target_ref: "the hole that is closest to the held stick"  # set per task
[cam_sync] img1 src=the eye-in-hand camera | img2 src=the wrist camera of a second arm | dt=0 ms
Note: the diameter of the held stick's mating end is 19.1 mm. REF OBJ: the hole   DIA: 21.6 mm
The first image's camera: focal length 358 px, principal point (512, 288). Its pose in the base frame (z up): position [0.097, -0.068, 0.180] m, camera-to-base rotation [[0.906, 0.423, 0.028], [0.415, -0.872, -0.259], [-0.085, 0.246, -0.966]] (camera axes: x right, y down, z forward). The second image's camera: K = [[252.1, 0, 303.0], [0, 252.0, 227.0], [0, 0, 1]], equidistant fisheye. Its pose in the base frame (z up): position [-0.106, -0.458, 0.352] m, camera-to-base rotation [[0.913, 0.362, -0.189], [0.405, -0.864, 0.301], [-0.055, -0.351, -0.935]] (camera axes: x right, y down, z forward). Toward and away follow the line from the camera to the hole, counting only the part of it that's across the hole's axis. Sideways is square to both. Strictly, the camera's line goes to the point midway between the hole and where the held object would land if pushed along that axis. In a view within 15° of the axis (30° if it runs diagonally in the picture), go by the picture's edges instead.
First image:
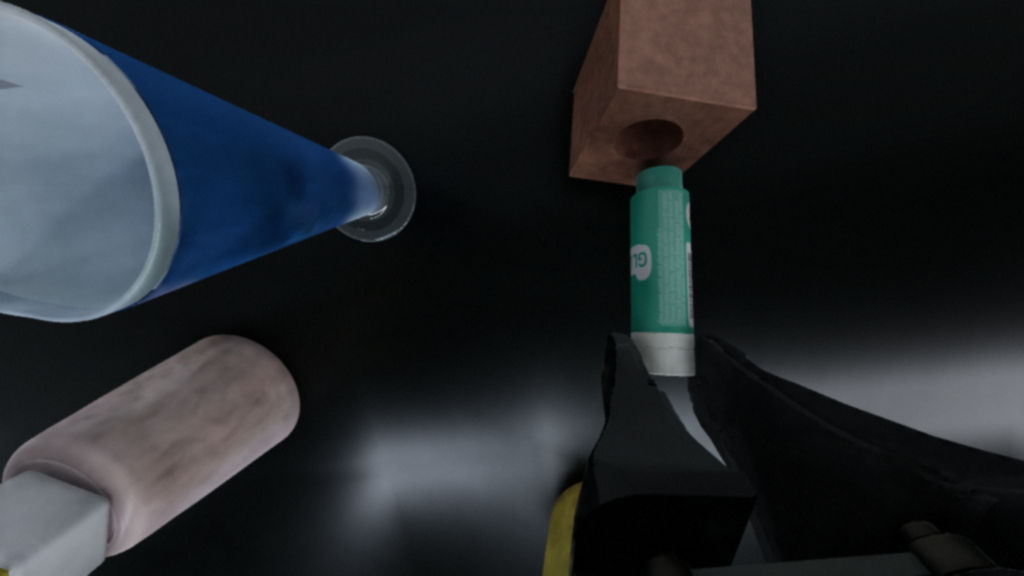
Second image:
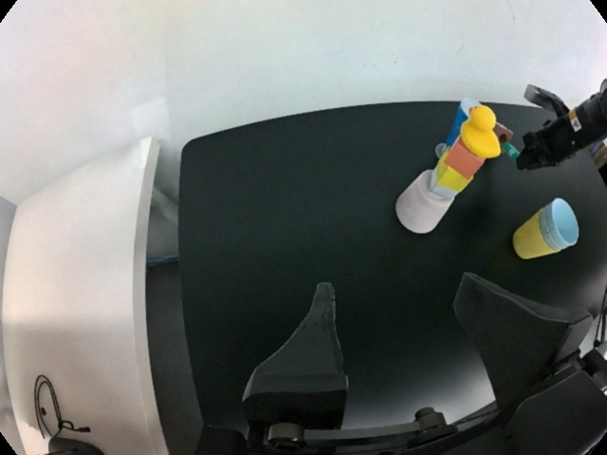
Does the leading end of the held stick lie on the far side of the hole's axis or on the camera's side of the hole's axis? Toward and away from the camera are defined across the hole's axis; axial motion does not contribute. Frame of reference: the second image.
Far side
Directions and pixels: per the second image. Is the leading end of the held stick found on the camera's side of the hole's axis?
No
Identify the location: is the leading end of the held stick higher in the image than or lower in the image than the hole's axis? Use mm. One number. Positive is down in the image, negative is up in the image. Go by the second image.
8
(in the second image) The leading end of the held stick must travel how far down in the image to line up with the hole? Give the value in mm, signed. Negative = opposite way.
-8
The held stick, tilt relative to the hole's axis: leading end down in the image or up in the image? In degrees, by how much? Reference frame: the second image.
Up, 2 degrees
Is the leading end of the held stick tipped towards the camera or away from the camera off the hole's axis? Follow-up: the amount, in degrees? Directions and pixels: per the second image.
Towards, 3 degrees
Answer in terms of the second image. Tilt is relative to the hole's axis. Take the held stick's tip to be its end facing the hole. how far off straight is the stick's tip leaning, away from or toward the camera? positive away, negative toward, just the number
-3°
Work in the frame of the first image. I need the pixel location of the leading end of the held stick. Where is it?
(658, 175)
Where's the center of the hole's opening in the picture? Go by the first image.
(647, 141)
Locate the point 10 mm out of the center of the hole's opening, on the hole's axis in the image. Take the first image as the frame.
(646, 169)
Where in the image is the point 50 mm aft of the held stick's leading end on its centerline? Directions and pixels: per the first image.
(661, 317)
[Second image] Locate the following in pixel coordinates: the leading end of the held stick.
(505, 145)
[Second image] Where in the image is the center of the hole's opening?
(503, 138)
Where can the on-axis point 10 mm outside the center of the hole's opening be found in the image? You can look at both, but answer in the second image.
(505, 140)
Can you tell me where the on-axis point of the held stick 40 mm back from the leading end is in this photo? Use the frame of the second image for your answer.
(516, 156)
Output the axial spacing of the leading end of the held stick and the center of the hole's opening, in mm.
5 mm
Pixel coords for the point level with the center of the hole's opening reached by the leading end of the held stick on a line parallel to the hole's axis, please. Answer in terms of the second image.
(504, 144)
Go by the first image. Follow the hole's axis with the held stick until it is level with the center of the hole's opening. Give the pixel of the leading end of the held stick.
(658, 162)
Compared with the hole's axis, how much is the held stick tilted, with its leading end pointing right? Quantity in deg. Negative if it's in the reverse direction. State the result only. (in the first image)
-1
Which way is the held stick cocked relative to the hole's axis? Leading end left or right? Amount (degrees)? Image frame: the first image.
Left, 1 degree
